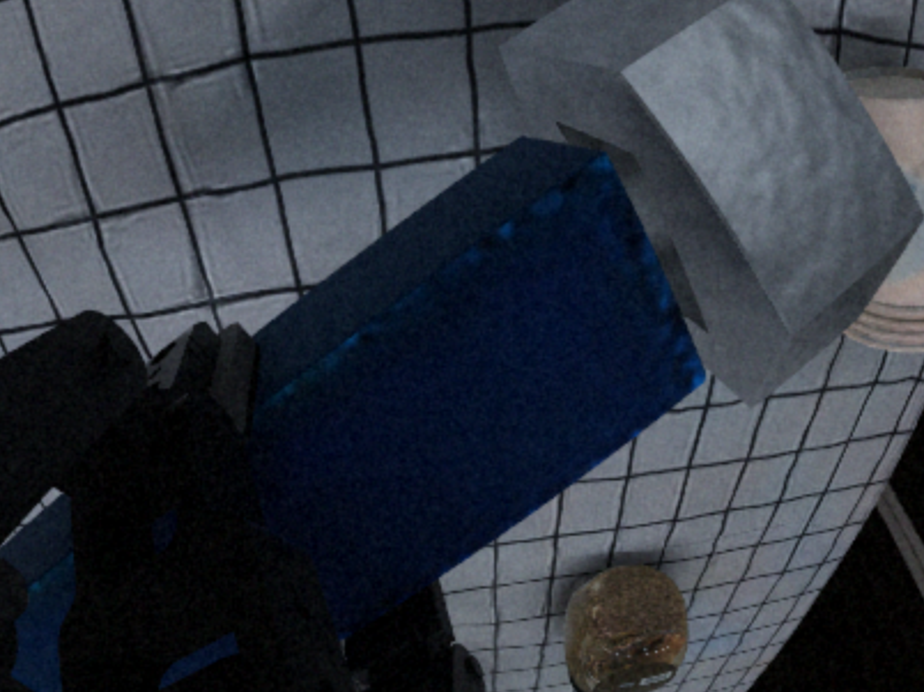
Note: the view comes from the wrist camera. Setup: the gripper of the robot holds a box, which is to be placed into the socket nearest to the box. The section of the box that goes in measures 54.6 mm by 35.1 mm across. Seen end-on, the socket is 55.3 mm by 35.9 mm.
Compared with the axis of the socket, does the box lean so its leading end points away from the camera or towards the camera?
Away

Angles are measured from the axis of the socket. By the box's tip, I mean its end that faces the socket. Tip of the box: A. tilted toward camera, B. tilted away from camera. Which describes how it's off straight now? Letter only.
B

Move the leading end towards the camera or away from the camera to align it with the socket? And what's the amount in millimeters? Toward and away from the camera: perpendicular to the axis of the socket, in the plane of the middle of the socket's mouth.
25 mm away

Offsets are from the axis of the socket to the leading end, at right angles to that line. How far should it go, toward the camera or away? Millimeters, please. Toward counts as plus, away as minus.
-25 mm

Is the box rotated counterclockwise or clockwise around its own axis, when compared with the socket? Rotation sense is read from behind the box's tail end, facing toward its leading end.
Counterclockwise

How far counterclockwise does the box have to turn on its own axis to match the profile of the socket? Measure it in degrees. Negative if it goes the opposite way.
-7
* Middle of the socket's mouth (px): (636, 228)
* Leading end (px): (621, 253)
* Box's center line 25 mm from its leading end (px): (526, 324)
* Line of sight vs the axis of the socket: 73°
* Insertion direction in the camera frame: [0.79, -0.58, -0.18]
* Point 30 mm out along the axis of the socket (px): (541, 298)
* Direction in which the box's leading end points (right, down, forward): [0.80, -0.59, -0.11]
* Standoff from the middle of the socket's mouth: 13 mm
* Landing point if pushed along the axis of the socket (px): (670, 216)
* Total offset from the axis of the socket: 25 mm
